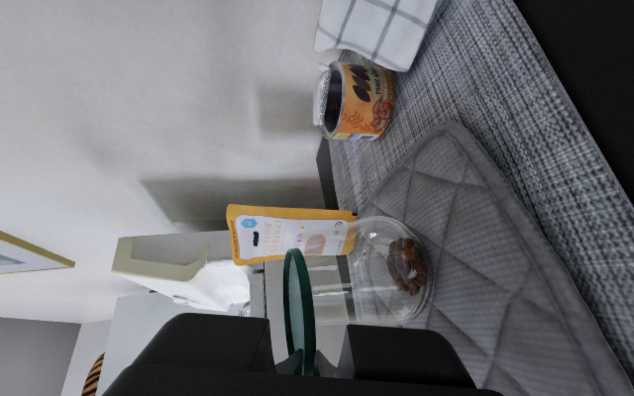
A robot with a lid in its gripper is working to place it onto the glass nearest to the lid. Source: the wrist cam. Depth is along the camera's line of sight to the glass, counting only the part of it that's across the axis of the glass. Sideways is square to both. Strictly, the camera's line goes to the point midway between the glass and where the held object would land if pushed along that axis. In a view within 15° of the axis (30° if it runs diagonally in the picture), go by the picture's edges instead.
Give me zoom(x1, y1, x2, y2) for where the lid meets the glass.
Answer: zoom(150, 126, 420, 396)
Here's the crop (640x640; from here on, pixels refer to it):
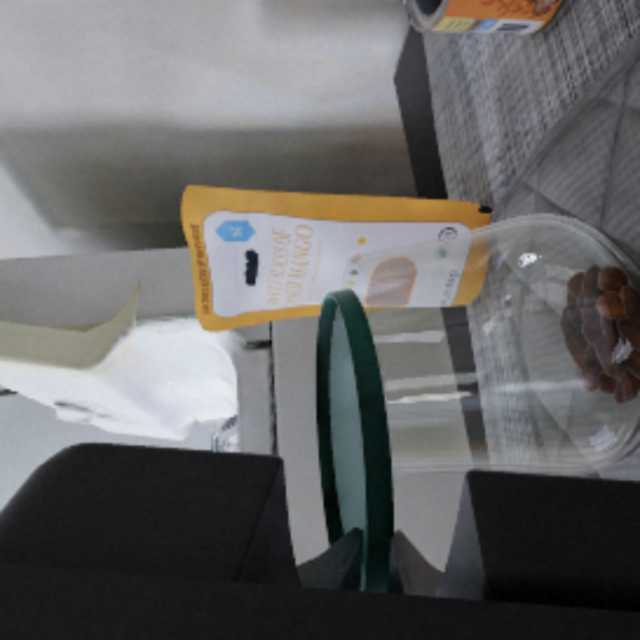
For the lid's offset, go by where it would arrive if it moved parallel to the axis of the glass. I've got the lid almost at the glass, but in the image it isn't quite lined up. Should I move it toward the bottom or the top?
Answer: top
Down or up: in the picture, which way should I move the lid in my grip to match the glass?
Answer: up
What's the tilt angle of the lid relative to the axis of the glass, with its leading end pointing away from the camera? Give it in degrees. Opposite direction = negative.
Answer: 1
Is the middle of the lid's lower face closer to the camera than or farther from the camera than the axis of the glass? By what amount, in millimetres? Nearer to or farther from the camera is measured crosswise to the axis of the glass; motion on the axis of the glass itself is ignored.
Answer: Hard to tell from this view: probably between 7 mm closer and 11 mm farther. A closer look or another angle would help.
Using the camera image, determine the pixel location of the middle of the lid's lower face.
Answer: [355, 433]
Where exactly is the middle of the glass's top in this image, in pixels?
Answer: [357, 359]
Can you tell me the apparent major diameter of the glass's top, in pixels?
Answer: 221
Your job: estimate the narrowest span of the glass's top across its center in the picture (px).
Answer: 38
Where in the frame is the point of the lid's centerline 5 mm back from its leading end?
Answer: [339, 436]
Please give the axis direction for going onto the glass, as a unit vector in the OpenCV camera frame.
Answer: [0.96, -0.03, 0.27]
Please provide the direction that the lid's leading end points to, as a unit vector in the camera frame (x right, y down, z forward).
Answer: [0.96, -0.01, 0.27]
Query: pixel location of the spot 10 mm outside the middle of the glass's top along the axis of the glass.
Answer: [328, 363]
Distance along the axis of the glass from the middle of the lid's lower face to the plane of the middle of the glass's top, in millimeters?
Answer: 4 mm
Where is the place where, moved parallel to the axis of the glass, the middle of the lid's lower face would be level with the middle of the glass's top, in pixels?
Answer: [367, 431]
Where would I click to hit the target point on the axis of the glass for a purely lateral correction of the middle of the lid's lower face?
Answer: [346, 361]
